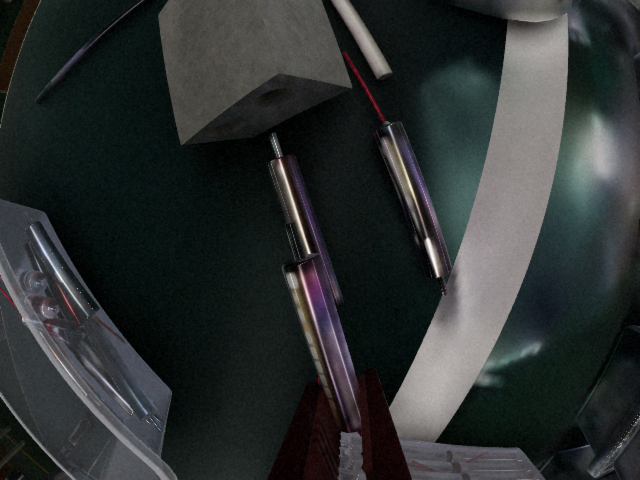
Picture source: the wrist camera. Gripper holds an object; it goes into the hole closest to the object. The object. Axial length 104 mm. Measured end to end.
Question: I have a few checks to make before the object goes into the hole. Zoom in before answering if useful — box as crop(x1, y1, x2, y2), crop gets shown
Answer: crop(20, 60, 410, 450)
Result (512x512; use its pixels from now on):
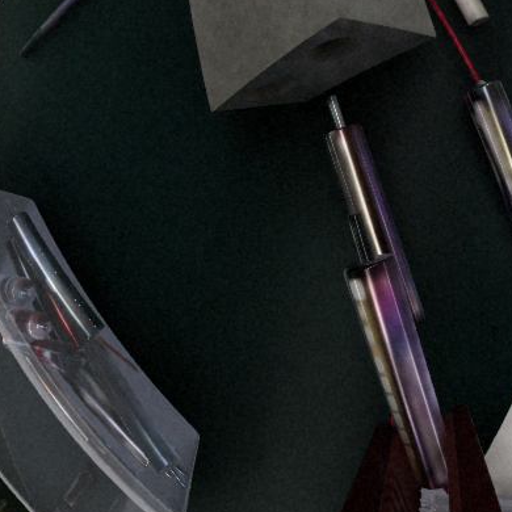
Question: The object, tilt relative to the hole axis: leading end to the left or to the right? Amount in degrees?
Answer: 0 degrees
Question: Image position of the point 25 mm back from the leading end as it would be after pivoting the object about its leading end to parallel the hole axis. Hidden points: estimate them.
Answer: (387, 322)
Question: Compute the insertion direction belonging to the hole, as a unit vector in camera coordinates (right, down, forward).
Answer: [-0.27, -0.95, -0.17]
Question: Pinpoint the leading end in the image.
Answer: (353, 213)
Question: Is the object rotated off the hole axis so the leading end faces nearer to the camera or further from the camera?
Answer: Further
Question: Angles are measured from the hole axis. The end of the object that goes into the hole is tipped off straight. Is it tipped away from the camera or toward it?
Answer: away
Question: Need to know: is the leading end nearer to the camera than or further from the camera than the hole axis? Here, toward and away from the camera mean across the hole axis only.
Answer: Further
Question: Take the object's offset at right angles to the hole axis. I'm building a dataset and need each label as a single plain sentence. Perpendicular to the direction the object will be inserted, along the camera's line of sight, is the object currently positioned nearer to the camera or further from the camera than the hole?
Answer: It is positioned further from the camera.
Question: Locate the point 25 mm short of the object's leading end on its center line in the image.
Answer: (388, 324)
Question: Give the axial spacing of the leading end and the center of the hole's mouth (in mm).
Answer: 34
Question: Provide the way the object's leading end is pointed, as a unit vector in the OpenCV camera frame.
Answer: [-0.28, -0.95, -0.10]
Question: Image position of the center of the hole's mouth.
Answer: (334, 50)
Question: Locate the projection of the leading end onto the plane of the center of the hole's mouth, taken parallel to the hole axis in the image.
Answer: (310, 61)
